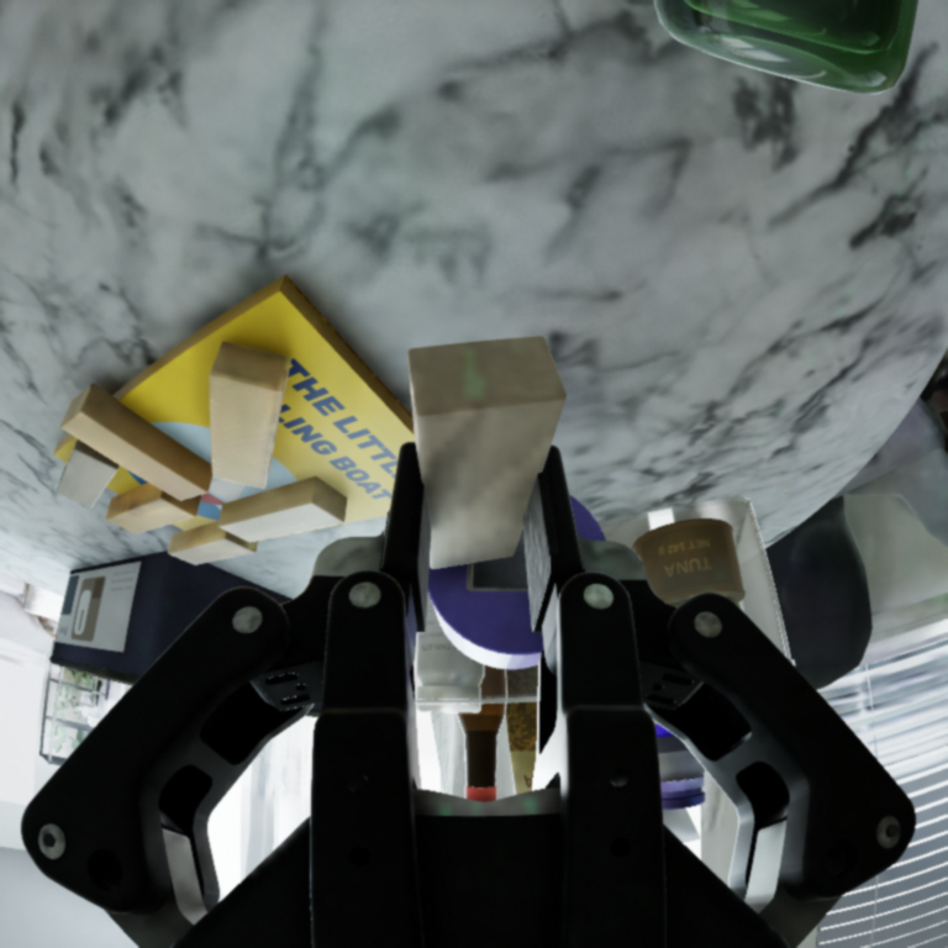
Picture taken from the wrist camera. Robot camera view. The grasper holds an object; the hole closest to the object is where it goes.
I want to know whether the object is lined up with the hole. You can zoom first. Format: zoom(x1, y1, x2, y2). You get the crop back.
zoom(310, 320, 670, 680)
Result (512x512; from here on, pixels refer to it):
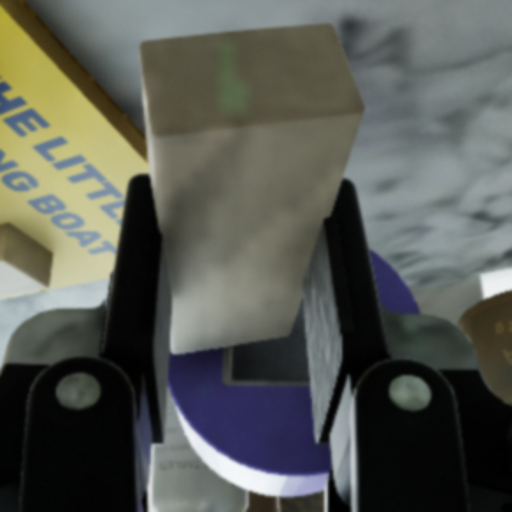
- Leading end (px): [225, 313]
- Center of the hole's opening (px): [296, 342]
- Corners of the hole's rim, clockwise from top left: [231, 302], [359, 304], [363, 381], [229, 380]
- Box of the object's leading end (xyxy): [161, 273, 290, 355]
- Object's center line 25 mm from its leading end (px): [230, 260]
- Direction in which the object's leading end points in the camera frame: [-0.05, 0.50, 0.87]
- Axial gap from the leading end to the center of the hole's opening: 1.6 mm
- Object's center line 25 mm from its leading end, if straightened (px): [222, 261]
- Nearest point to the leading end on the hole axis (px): [297, 339]
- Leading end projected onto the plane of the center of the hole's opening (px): [225, 316]
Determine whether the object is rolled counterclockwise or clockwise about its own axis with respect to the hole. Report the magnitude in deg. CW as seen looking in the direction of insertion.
12° counterclockwise
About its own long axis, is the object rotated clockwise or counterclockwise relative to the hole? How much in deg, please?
12° counterclockwise
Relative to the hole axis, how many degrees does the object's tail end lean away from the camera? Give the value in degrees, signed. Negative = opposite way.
1
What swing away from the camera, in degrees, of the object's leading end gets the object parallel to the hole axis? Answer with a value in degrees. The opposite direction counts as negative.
1
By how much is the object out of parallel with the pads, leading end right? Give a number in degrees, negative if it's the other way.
0
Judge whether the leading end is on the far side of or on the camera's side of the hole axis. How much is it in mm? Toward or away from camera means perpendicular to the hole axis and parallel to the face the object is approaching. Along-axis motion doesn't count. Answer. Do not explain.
4.5 mm to the far side
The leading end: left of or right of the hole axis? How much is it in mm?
15.4 mm left
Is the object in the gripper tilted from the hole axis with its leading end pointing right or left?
Left
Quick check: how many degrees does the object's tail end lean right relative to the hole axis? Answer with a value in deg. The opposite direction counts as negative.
3
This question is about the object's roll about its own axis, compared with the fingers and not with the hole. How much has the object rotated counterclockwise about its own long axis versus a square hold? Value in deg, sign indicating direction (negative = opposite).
11
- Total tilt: 3°
